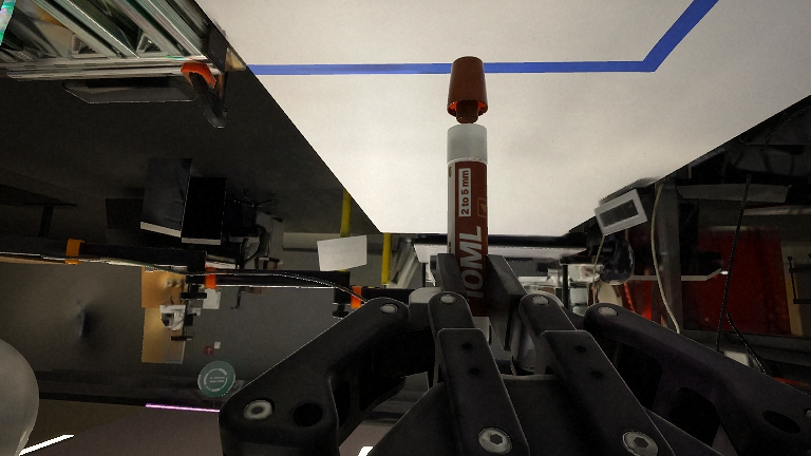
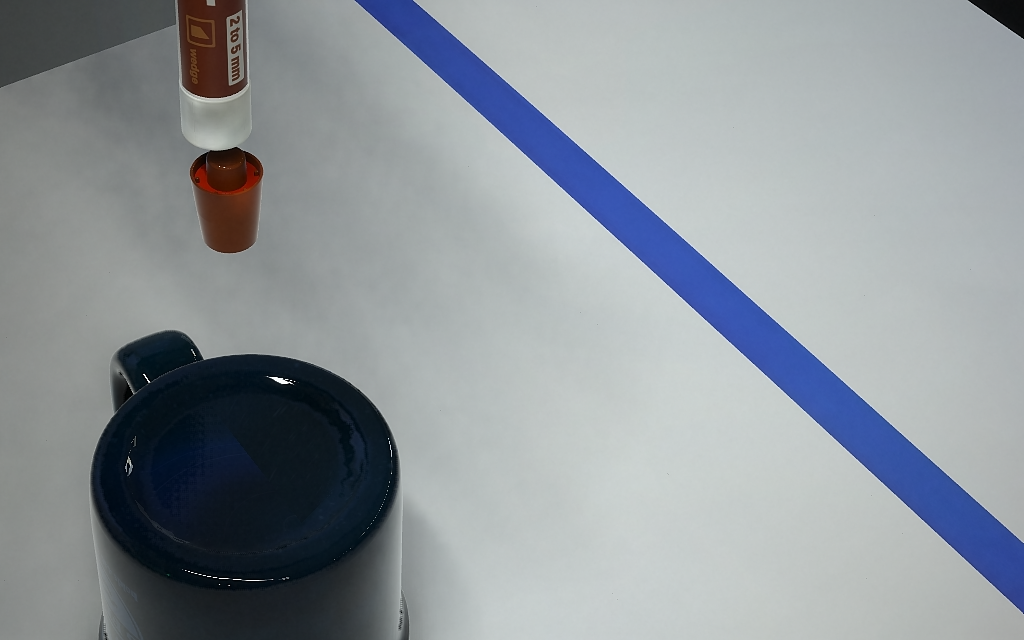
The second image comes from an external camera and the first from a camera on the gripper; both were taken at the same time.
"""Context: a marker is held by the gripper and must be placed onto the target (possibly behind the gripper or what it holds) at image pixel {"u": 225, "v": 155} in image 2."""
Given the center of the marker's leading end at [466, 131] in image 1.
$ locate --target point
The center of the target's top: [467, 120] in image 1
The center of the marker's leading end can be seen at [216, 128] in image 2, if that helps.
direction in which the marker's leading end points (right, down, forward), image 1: [0.02, -0.99, 0.17]
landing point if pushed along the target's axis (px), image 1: [466, 117]

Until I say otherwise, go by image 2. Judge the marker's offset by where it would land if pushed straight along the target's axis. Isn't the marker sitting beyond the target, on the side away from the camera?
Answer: Yes

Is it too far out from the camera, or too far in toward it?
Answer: Too far out from the camera, 2.8 mm.
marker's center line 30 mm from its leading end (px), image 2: [212, 34]
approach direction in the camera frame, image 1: [0.03, -0.98, 0.18]
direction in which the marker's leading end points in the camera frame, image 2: [-0.08, 0.70, 0.71]

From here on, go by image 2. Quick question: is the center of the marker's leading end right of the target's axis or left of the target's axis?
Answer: left
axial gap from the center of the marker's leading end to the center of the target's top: 6.8 mm
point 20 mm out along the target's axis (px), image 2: [222, 94]

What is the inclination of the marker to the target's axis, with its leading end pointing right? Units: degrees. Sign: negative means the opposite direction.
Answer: -1
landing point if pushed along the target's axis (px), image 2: [218, 148]
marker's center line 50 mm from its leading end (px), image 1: [467, 241]
